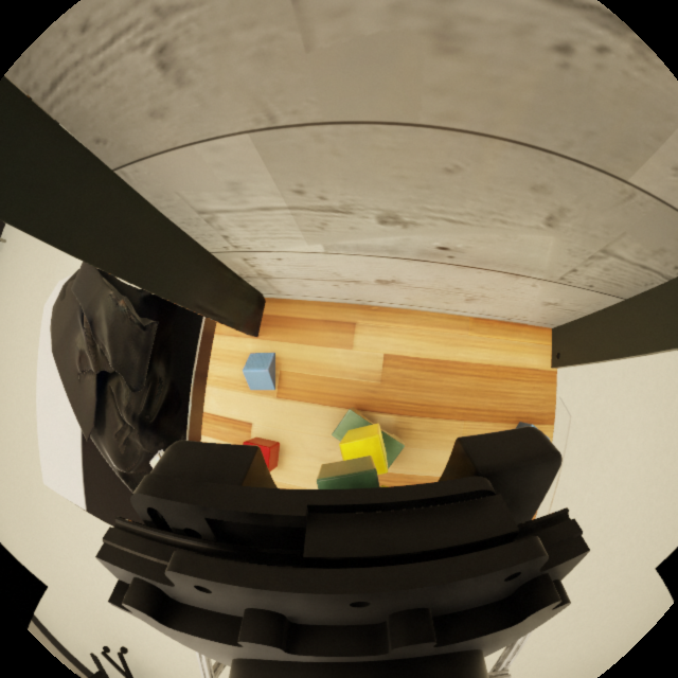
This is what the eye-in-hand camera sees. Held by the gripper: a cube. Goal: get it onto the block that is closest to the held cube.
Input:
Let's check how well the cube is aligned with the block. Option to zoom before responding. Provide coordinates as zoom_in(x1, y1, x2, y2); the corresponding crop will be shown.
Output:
zoom_in(300, 410, 430, 540)
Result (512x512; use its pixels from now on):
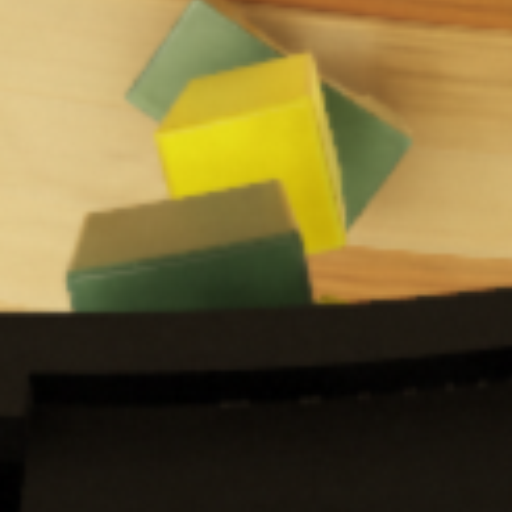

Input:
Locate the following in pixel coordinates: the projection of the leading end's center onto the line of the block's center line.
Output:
(235, 251)

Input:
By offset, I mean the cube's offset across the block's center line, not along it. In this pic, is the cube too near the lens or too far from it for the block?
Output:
Too far

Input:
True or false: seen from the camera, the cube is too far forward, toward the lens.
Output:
False

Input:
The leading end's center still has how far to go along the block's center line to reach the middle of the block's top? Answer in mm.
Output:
Can't tell exactly from nearly end-on: probably 30 to 51 mm. A side view would settle it.

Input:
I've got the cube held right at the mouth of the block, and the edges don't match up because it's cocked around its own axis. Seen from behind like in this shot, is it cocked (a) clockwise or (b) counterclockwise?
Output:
a

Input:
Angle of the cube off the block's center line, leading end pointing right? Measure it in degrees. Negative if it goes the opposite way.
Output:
-6.4

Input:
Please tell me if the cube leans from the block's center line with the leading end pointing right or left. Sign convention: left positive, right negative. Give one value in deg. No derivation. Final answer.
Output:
6.4

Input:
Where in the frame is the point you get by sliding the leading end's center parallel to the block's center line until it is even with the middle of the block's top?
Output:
(220, 221)

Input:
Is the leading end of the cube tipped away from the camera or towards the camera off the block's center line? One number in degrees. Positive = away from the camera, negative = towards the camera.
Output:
1.8

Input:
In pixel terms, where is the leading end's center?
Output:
(200, 286)

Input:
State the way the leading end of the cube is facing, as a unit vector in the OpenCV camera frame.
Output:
[0.02, 0.16, 0.99]

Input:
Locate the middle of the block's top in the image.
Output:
(249, 191)
